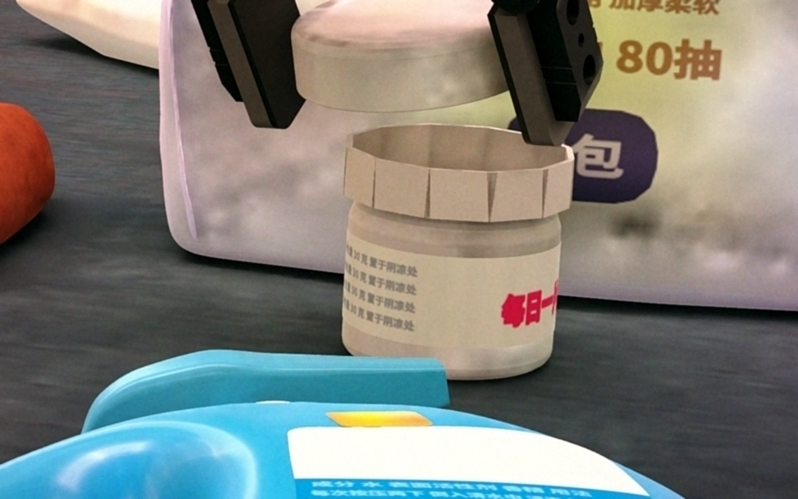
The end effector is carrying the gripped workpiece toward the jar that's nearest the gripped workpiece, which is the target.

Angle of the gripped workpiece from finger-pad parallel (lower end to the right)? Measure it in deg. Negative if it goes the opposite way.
0
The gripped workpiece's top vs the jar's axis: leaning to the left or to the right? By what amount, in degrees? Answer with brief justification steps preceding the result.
Lower end at (416,76)
10 mm back along its center line: (412,32)
If it were straight, that would be at (419,30)
The difference has a component of 6.9 px to the left
At about 4.61 px/mm, that's 6.9 / 4.61 = 1.5 mm
Its top leans asin(1.5 / 10) = 9° that way, so its lower end points to the right
=> 9° left
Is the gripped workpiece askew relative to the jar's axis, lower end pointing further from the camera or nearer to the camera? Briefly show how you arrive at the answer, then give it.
Lower end at (416,76)
10 mm back along its center line: (412,32)
If it were straight, that would be at (419,30)
The difference has a component of 0.8 px nearer to the camera
At about 0.77 px/mm, that's 0.8 / 0.77 = 1.0 mm
Its top leans asin(1.0 / 10) = 6° that way, so its lower end points further from the camera
=> Further
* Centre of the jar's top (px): (459,147)
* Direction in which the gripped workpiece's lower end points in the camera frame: [0.10, 0.94, 0.34]
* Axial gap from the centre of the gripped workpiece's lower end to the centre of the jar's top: 15.1 mm
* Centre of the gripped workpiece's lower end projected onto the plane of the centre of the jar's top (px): (412,143)
